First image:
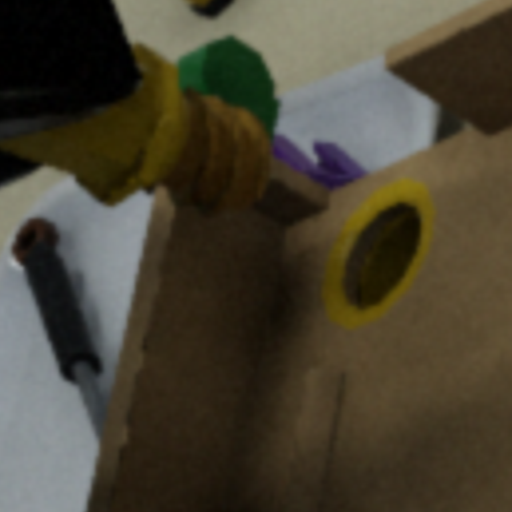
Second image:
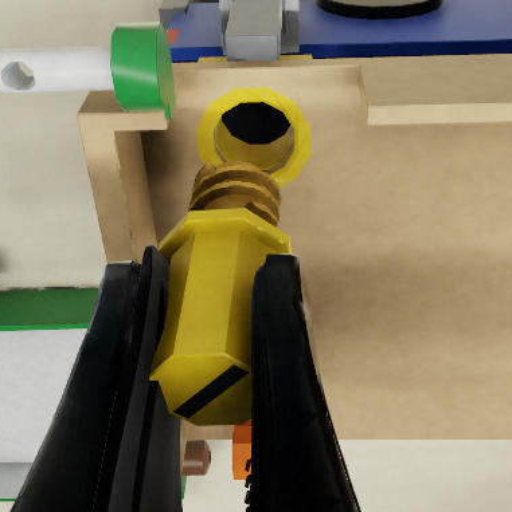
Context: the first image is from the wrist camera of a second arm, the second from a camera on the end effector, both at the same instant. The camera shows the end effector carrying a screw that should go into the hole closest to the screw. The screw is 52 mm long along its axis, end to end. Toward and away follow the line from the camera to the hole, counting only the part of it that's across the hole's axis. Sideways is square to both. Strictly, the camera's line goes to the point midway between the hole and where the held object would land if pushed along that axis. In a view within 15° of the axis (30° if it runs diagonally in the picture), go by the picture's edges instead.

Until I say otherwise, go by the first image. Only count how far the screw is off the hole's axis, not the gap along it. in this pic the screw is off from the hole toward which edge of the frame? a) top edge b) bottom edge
a
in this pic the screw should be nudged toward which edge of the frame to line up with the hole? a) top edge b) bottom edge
b
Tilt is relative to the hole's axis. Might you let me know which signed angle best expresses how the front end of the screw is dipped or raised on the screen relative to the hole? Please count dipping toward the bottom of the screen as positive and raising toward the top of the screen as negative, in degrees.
-8°
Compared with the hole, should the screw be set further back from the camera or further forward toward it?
Further forward
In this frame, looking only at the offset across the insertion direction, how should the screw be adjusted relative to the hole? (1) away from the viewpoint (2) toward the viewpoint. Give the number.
2
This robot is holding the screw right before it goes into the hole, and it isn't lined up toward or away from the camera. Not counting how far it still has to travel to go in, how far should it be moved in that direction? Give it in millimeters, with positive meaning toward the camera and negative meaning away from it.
+3.2 mm
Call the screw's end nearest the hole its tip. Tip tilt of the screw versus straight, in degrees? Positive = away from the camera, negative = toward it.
+4°
